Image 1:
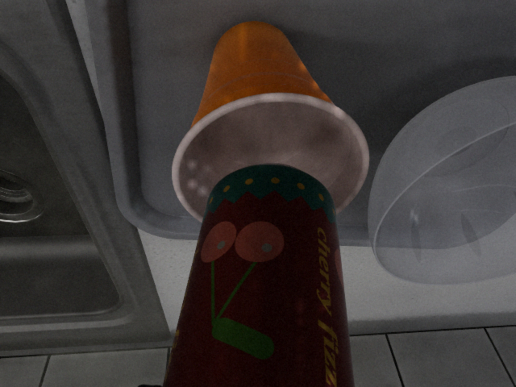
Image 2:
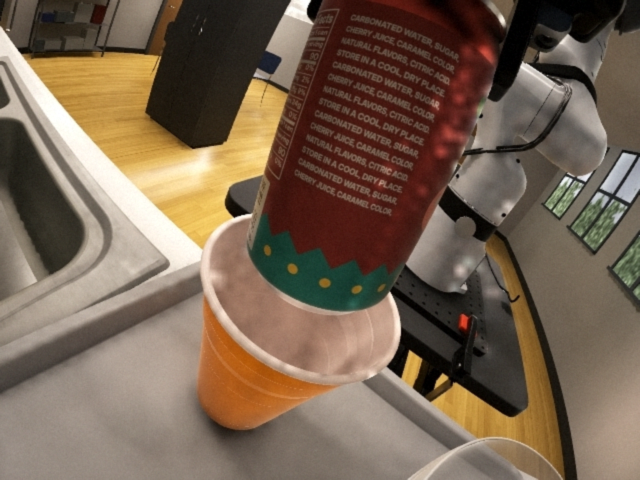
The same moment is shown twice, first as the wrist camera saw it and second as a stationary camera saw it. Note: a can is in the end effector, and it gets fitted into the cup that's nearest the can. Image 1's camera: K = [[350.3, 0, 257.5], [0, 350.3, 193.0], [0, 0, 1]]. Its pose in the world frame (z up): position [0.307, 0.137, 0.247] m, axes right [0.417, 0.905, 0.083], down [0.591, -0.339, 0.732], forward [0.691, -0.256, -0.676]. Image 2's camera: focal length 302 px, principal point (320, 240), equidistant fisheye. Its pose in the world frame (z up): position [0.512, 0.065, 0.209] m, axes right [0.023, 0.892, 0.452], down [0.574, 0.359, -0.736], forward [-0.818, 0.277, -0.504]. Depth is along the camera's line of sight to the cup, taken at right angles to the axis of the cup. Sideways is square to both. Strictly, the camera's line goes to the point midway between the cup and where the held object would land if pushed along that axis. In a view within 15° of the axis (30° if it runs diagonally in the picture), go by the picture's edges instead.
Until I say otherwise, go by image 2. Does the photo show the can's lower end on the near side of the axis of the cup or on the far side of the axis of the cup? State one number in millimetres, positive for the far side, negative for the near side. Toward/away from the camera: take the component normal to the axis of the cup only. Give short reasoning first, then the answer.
Image 2: leading end at (314, 273), cup at (311, 281)
Image 1: leading end at (271, 199), cup at (271, 181)
Let g be the gap along the axis, d the offset away from image 2's camera, and s the offset to the right in image 2
s ≈ -1.0 mm
In image 2 it looks 3.1 mm out along the axis: 0.79 g + 0.61 d = 3.1
In image 1 it looks 8.3 mm out along the axis: 0.72 g - 0.69 d + 0.06 s = 8.3
Solving: g = 7.4 mm, d = -4.4 mm
Final answer: -4.4

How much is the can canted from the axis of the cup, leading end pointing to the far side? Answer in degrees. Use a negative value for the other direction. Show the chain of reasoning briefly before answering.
If it were straight, the can would be seen about 54° from end-on
It's seen about 56° from end-on
Its back end leans 56 - 54 = 2° to the far side, so its leading end points to the near side
Final answer: -2

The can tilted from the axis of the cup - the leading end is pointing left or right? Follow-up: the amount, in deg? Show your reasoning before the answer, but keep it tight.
Leading end at (314, 273)
50 mm back along its center line: (363, 151)
If it were straight, that would be at (384, 164)
The difference has a component of 24.5 px left
At about 3.13 px/mm, that's 24.5 / 3.13 = 7.8 mm
Its back end leans asin(7.8 / 50) = 9° that way, so its leading end points right
Final answer: Right, 9°

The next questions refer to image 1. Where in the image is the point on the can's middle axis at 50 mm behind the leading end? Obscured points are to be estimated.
(264, 299)

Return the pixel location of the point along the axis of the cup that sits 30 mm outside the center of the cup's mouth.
(279, 233)

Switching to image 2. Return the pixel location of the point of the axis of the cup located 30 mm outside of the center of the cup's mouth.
(348, 226)

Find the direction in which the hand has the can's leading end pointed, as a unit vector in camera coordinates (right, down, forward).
[-0.33, 0.83, 0.46]

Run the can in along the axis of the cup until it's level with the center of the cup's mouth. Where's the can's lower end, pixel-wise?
(306, 285)

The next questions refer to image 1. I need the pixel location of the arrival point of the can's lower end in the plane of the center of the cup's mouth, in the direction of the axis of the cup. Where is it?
(269, 188)

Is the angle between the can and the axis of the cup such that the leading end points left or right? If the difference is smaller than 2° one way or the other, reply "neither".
Right
